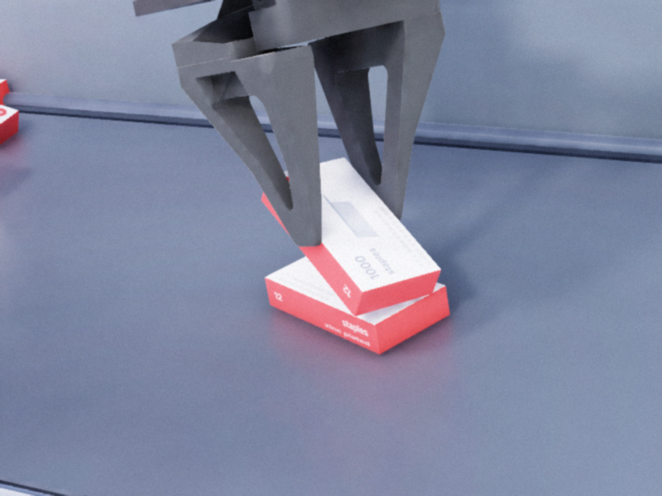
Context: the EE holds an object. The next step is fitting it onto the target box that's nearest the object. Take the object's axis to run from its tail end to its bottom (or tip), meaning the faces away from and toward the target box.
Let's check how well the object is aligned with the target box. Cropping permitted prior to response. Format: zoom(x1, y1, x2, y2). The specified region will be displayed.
zoom(180, 110, 500, 430)
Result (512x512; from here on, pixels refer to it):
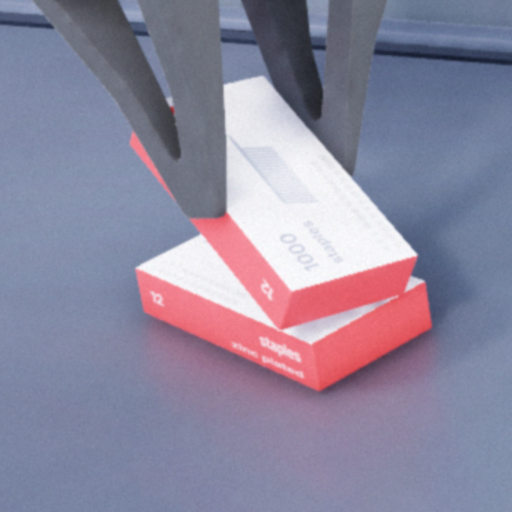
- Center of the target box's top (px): (276, 273)
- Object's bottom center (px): (264, 218)
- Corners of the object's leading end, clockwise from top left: (128, 144), (251, 114), (404, 294), (278, 332)
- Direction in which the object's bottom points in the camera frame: [-0.22, 0.73, 0.65]
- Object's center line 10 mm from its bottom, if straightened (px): (258, 180)
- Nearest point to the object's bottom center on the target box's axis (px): (265, 210)
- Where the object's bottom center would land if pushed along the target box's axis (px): (275, 282)
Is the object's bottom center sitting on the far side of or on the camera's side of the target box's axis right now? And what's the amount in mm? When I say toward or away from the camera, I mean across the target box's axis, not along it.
4.4 mm to the camera's side
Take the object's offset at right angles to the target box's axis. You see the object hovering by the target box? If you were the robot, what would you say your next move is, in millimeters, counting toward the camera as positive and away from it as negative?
-4.4 mm
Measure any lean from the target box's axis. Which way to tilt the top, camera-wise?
Away from the camera.
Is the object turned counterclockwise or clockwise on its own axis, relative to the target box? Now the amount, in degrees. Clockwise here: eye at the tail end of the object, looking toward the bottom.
6° clockwise
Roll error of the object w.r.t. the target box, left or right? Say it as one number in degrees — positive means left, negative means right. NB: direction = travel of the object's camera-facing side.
6
